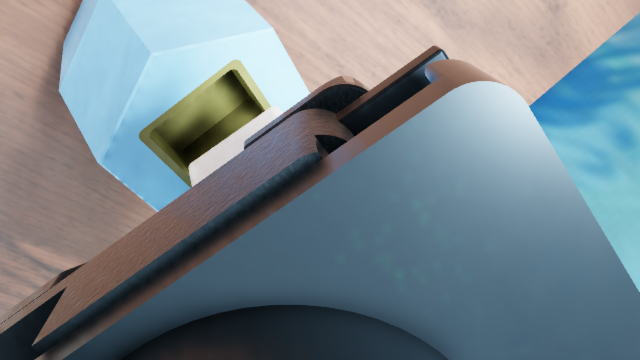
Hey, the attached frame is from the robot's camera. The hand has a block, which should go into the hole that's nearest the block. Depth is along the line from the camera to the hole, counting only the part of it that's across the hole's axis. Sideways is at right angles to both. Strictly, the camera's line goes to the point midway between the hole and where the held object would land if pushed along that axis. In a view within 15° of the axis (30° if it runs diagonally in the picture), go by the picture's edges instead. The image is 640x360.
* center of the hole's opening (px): [216, 130]
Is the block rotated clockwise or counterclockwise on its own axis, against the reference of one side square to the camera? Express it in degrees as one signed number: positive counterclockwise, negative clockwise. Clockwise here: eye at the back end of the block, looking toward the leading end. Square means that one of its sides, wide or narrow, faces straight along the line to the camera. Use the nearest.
20
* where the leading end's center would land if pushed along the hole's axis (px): [229, 126]
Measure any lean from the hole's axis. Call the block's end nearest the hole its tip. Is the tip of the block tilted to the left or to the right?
The tip is tilted to the right.
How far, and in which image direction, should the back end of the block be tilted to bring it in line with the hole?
12° to the right
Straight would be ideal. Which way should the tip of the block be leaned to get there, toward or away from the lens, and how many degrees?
Toward the lens, 13°
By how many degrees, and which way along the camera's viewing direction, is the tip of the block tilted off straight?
13° away from the camera
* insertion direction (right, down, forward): [-0.53, -0.62, 0.58]
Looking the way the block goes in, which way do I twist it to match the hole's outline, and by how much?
Clockwise, 6°
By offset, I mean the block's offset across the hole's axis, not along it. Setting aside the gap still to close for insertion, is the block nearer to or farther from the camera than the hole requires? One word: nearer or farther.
farther
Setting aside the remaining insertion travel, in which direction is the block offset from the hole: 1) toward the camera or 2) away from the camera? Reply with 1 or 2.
2
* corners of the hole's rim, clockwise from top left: [146, 134], [234, 66], [276, 127], [200, 187]
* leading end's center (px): [260, 166]
